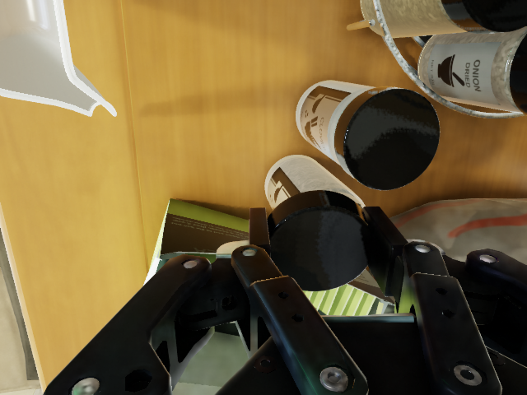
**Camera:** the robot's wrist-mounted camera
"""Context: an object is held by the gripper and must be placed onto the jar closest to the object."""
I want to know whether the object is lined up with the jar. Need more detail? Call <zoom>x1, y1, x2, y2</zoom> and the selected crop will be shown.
<zoom>180, 70, 440, 330</zoom>
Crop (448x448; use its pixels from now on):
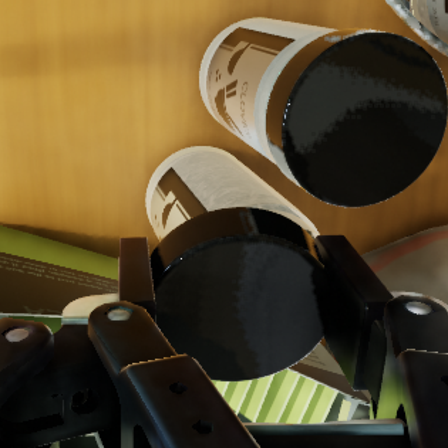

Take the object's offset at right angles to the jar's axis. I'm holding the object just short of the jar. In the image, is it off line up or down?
up

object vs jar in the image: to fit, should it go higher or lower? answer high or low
low

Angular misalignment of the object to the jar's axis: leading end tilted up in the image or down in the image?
up

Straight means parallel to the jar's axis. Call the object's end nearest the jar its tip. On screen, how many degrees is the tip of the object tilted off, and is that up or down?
12.7°, up

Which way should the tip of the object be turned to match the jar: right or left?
Left

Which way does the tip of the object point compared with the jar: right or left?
Right

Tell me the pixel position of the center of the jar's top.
[259, 272]

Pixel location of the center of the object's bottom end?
[232, 282]

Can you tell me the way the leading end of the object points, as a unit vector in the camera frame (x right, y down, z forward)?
[-0.02, -0.54, 0.84]

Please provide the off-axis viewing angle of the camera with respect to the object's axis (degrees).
39.1 degrees

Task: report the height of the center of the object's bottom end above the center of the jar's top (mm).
24 mm

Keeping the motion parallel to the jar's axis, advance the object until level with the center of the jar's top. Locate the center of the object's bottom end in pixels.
[207, 246]
